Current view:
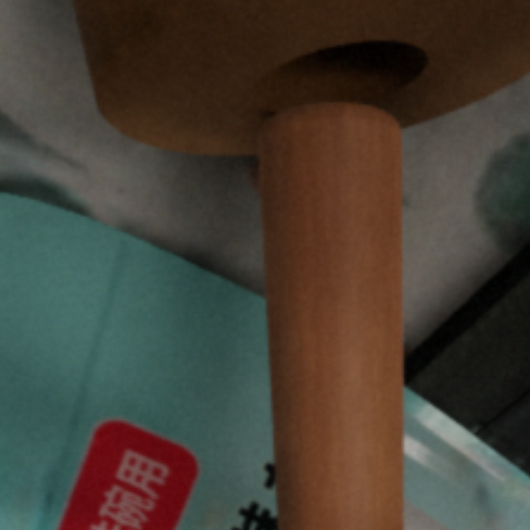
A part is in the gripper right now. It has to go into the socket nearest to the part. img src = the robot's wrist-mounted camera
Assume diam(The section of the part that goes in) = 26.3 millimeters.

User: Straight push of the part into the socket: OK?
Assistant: Not yet. Tilt the part's rear end 8° right, pivoting on its leading end. Move the part 2.6 mm right and 9.8 mm toward the camera. Then push it straight in.
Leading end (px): [329, 122]
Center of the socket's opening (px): [338, 81]
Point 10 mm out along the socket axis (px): [348, 149]
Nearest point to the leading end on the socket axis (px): [341, 101]
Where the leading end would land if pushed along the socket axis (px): [326, 103]
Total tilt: 8°
